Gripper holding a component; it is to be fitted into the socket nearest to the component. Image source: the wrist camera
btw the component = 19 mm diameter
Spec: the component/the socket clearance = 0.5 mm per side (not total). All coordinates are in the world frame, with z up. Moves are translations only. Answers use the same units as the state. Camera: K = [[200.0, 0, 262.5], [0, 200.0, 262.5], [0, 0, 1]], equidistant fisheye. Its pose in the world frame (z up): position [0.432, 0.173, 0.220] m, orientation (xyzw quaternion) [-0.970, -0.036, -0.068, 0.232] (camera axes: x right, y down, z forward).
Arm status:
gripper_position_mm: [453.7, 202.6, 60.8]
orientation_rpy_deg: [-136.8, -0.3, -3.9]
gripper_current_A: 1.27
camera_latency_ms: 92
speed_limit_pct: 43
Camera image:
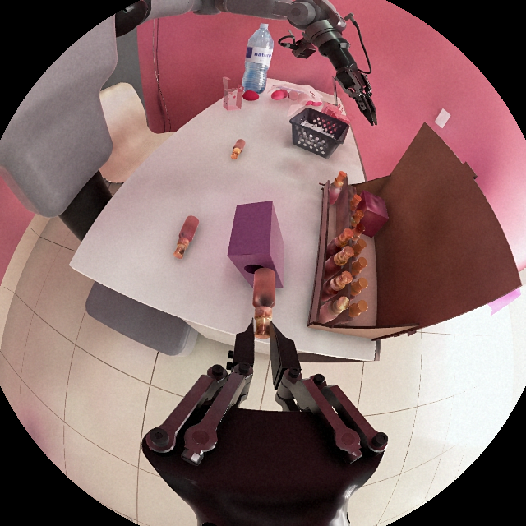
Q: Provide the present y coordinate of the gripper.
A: 202.6
